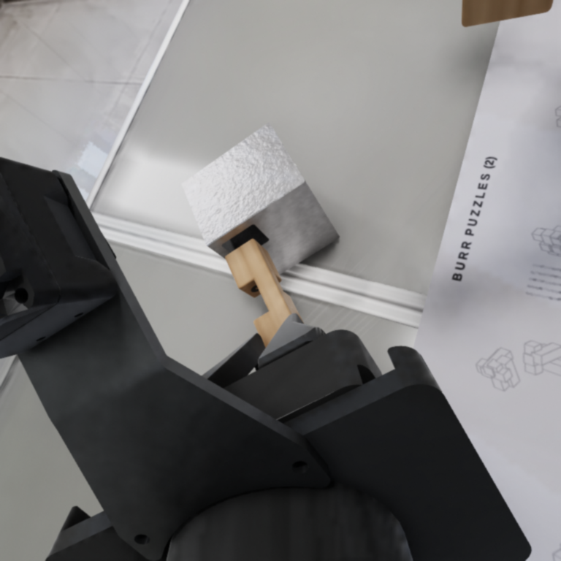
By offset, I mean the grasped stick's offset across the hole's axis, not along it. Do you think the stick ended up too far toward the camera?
No

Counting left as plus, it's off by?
2.4 mm

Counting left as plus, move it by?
-2.4 mm

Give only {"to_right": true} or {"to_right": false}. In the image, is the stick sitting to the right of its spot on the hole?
{"to_right": false}
